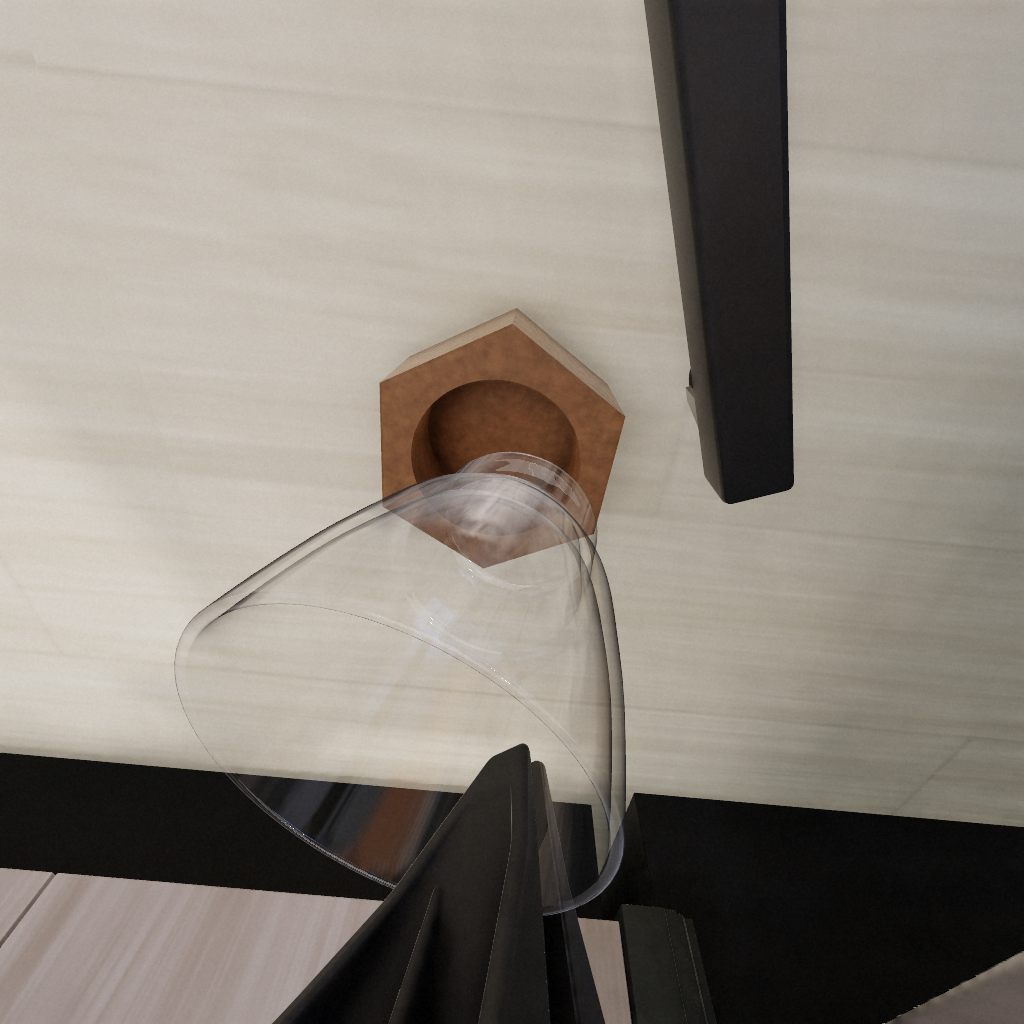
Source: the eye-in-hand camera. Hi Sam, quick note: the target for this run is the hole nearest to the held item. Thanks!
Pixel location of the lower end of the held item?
(517, 524)

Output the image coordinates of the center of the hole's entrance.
(495, 465)

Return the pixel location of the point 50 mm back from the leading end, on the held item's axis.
(473, 607)

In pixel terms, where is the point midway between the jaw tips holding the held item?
(516, 761)

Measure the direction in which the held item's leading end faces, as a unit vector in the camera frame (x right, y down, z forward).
[0.27, -0.47, 0.84]

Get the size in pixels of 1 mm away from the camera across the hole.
2.0

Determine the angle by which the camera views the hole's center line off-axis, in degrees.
25°

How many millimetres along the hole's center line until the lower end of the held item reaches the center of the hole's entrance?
41.4 mm

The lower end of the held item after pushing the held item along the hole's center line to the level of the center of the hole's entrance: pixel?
(520, 477)

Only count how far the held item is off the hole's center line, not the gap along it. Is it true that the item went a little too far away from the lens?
Yes

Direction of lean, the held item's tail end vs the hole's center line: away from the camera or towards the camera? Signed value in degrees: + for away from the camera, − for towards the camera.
0

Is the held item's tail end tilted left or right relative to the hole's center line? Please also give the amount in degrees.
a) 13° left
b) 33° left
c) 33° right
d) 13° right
a
